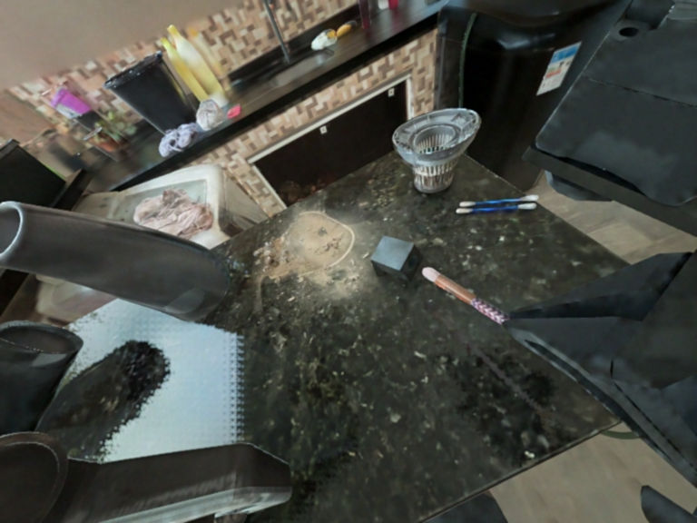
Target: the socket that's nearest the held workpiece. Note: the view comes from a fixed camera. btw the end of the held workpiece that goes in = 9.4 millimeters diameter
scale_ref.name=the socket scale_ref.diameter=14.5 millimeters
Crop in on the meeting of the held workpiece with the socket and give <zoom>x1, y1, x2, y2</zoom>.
<zoom>380, 230, 480, 330</zoom>
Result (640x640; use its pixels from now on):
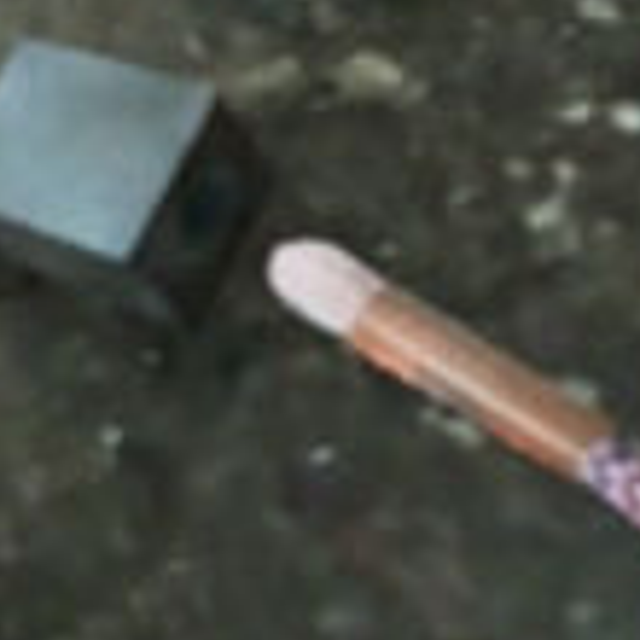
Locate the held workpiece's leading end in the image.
(278, 256)
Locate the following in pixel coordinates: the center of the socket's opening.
(208, 214)
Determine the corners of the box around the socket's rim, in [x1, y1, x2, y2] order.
[177, 166, 237, 262]
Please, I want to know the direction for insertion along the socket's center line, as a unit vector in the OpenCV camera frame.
[-0.65, -0.28, 0.71]
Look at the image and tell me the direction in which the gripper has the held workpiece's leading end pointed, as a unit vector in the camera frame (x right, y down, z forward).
[-0.55, -0.46, 0.70]
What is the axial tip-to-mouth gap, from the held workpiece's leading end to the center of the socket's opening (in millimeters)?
13.0 mm
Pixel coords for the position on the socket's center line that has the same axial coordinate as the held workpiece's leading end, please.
(288, 241)
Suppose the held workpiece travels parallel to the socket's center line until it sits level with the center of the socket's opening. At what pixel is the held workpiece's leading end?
(197, 228)
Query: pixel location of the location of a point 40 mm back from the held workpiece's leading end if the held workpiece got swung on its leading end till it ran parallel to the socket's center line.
(581, 361)
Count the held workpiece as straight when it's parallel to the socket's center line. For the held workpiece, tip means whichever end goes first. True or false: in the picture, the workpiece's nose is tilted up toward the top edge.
True
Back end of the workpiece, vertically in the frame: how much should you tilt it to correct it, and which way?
12°, up
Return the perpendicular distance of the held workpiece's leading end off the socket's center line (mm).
2.8 mm
